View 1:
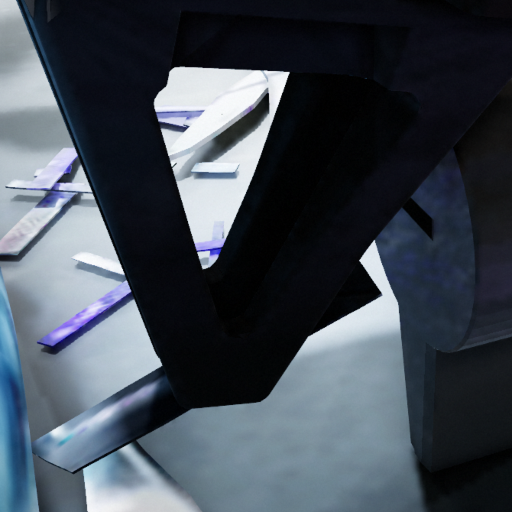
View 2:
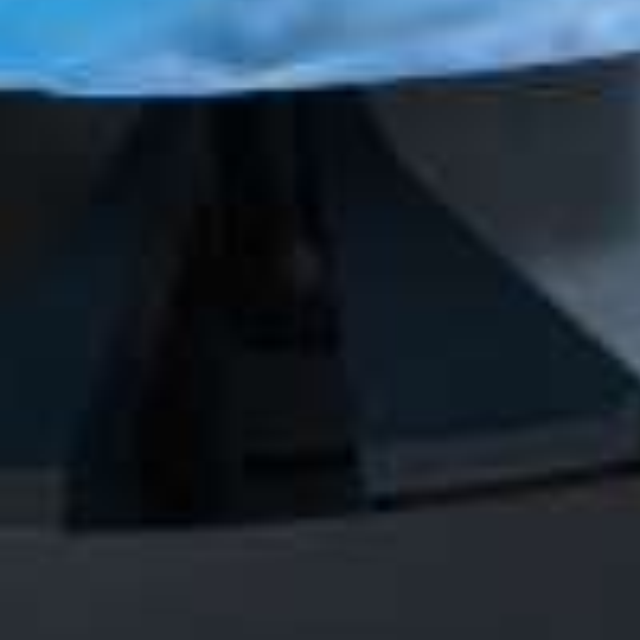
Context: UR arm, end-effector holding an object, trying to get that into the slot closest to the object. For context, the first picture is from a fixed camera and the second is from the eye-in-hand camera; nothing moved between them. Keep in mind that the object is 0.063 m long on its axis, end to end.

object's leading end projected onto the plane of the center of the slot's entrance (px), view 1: (415, 262)

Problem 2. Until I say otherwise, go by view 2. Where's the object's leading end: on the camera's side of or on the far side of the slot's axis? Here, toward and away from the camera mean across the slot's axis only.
far side

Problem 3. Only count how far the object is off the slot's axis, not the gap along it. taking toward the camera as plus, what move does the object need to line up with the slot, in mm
+10.3 mm
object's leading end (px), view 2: (295, 352)
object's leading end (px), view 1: (368, 273)

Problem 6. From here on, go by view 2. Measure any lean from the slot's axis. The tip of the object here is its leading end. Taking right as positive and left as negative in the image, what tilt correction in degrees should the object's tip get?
2.5°

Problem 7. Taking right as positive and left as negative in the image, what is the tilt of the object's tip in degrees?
-2.5°
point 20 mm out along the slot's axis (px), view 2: (290, 341)
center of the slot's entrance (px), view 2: (311, 463)
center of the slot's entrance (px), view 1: (412, 208)
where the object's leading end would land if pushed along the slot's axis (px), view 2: (303, 402)
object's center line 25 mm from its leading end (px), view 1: (240, 348)

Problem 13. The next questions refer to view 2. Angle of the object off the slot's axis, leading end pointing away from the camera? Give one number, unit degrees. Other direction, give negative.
-20.2
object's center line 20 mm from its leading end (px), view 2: (276, 194)
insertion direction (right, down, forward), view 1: [0.90, -0.21, 0.39]

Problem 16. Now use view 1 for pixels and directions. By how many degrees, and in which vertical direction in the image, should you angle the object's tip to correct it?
17.4° down

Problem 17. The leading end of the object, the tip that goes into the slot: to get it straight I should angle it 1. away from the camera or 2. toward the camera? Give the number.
1
